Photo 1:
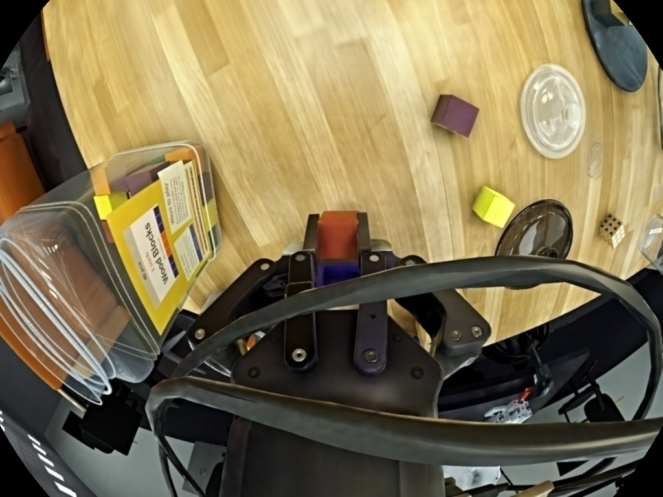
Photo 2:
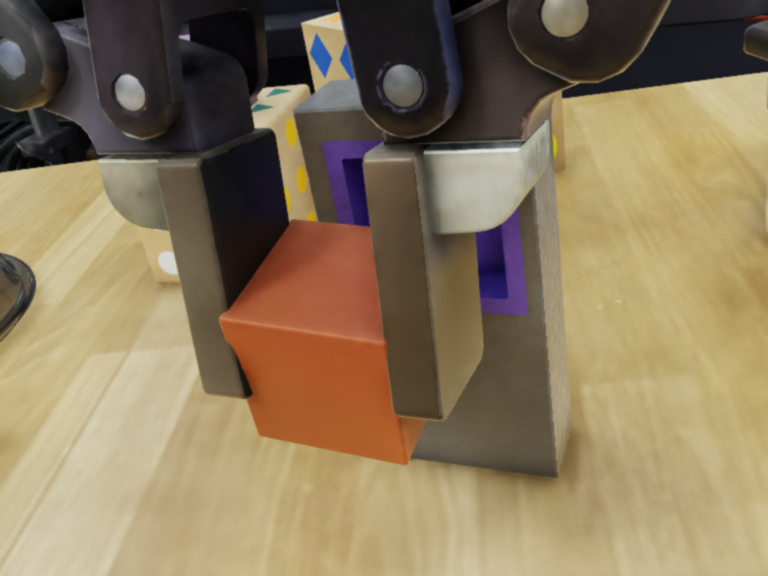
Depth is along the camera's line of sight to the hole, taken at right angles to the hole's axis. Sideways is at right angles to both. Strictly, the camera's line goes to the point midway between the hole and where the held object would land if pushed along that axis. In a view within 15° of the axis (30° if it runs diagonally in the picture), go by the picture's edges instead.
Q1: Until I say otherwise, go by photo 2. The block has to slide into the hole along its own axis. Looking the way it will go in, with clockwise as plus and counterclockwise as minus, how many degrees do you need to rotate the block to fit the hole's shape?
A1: -5°

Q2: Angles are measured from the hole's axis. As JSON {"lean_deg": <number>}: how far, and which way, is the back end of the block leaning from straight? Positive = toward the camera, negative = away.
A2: {"lean_deg": -6}

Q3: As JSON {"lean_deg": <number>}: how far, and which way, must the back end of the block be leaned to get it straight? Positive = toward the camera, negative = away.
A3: {"lean_deg": 6}

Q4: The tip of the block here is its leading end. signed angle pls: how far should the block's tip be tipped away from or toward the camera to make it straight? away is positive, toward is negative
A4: +6°

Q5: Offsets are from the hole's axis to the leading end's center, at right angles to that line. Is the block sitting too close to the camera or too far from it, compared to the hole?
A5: Too close

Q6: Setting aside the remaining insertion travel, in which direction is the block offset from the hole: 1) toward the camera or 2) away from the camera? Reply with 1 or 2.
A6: 1

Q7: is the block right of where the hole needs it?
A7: no

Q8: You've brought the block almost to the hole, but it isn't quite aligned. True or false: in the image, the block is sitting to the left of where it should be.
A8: True

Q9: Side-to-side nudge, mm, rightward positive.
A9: 1.7 mm

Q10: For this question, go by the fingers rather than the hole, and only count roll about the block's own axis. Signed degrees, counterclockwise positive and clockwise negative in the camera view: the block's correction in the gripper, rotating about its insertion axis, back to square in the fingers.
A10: 5°

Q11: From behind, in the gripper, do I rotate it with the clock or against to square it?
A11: against

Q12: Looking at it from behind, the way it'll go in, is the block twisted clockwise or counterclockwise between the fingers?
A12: clockwise

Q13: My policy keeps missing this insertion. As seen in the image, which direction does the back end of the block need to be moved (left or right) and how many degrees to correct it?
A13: Left, 5 degrees
